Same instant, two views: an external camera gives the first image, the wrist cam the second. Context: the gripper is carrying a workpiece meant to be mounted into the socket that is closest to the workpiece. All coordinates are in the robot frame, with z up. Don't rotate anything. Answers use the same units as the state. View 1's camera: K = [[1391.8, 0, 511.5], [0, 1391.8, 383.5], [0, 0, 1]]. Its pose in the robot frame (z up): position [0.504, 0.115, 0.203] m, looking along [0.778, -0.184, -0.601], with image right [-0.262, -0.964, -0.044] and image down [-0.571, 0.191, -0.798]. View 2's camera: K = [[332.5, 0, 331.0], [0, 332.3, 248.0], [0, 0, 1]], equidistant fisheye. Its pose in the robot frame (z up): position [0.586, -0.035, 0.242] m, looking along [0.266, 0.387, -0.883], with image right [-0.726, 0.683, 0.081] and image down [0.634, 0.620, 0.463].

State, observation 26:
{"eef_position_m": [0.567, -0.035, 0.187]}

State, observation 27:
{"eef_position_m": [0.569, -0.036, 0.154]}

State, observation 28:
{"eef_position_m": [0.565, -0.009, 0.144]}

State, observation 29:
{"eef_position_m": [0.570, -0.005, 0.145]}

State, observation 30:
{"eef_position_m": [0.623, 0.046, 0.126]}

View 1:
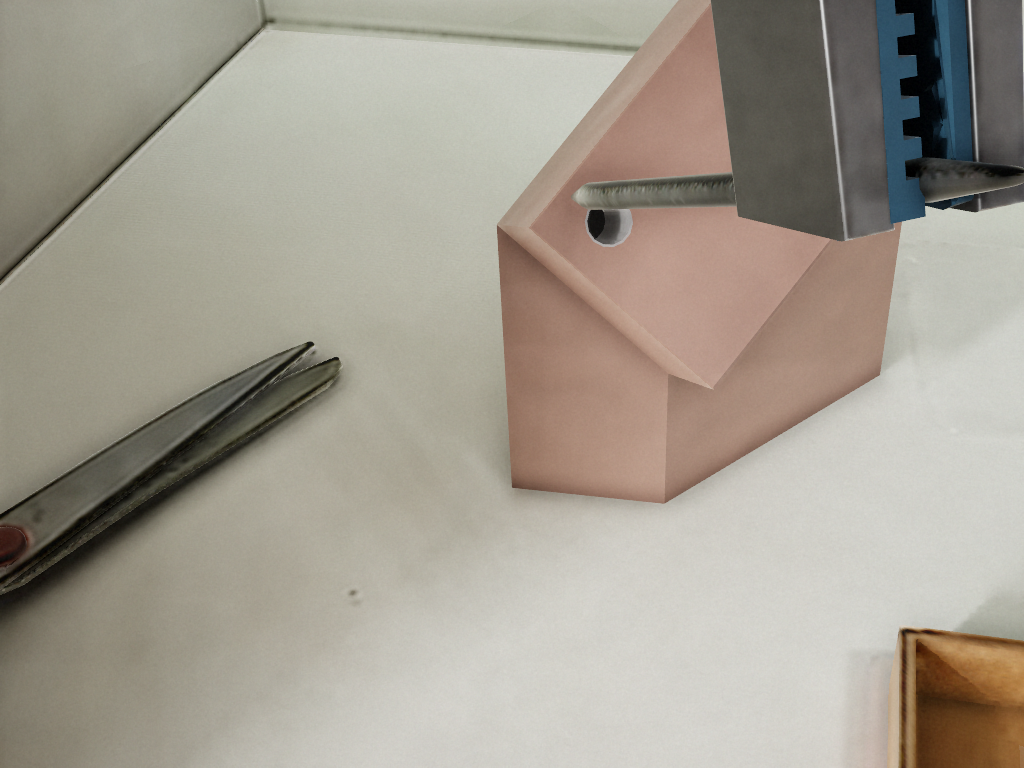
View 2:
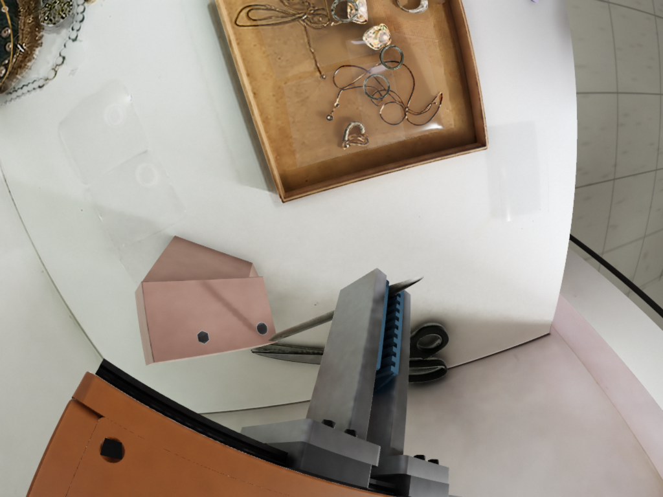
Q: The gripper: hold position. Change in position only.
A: [0.000, 0.000, 0.000]
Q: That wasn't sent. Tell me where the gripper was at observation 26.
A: [0.567, -0.035, 0.187]
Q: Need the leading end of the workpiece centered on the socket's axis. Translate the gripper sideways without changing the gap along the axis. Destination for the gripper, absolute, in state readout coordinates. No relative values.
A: [0.621, 0.039, 0.121]
